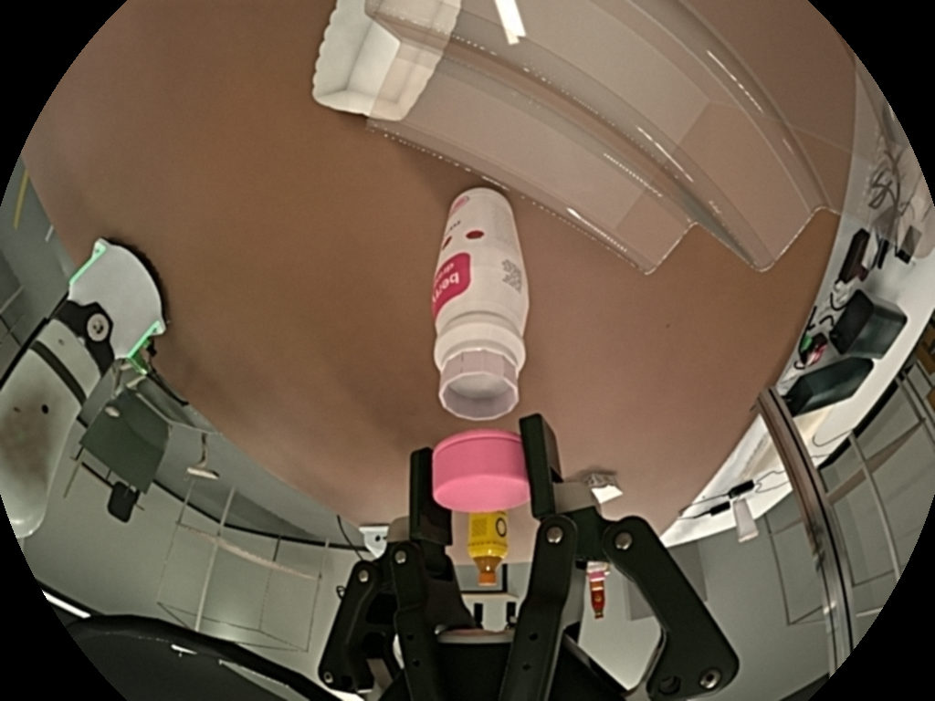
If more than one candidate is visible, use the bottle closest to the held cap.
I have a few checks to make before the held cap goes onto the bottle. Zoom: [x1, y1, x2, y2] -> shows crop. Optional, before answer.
[390, 300, 600, 510]
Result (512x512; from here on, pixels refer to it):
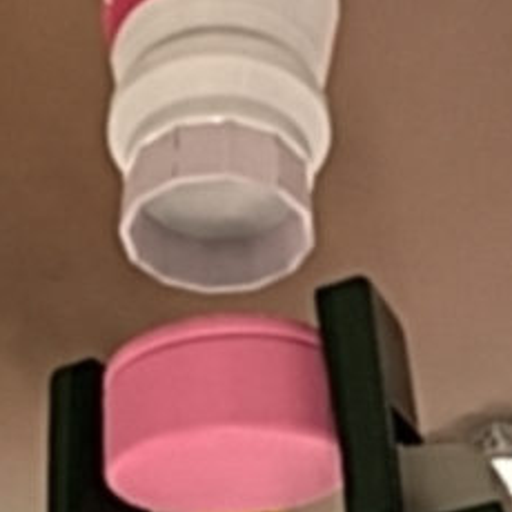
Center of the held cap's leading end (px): [226, 373]
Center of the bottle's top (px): [217, 238]
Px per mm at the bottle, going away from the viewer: 3.5
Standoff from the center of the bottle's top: 0.023 m
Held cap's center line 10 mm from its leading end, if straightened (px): [225, 428]
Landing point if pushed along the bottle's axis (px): [227, 261]
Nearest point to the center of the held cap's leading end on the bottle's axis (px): [215, 352]
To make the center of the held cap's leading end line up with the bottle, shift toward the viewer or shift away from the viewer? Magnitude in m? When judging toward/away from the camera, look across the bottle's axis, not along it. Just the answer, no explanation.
Toward, 0.007 m
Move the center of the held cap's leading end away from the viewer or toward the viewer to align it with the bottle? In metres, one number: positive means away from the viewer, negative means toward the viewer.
-0.007
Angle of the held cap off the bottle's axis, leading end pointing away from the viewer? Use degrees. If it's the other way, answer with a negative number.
-0.7
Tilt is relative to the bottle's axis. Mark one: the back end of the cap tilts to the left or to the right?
right
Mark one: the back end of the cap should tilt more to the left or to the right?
left
